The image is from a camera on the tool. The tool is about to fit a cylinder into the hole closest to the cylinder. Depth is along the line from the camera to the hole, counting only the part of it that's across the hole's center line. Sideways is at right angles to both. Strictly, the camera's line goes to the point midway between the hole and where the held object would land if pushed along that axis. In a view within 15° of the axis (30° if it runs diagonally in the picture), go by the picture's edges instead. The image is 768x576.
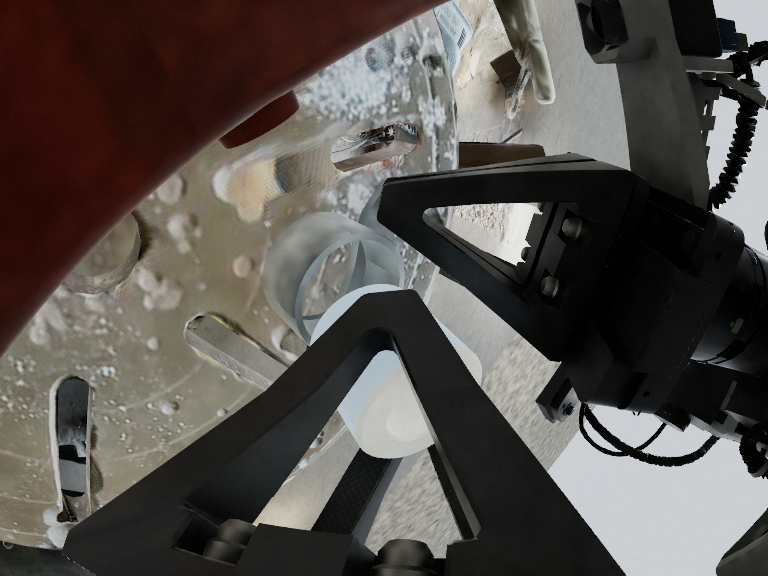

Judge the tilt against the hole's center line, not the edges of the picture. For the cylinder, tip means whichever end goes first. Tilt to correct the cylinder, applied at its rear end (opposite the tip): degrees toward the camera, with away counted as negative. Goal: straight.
-5.8°

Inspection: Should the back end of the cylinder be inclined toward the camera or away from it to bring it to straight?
The back end should be inclined 5.8° away from the camera.

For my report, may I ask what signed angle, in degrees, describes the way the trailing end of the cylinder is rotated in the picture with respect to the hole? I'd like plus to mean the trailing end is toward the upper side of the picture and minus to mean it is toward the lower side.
-8.5°

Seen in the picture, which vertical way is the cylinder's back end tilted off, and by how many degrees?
Down, 8.5°

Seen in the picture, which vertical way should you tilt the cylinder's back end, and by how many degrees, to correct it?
Up, 8.5°

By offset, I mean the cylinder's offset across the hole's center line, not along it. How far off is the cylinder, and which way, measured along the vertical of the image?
7.1 mm toward the bottom

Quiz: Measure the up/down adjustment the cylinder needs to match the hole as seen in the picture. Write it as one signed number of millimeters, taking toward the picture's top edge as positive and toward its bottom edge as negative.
+7.1 mm
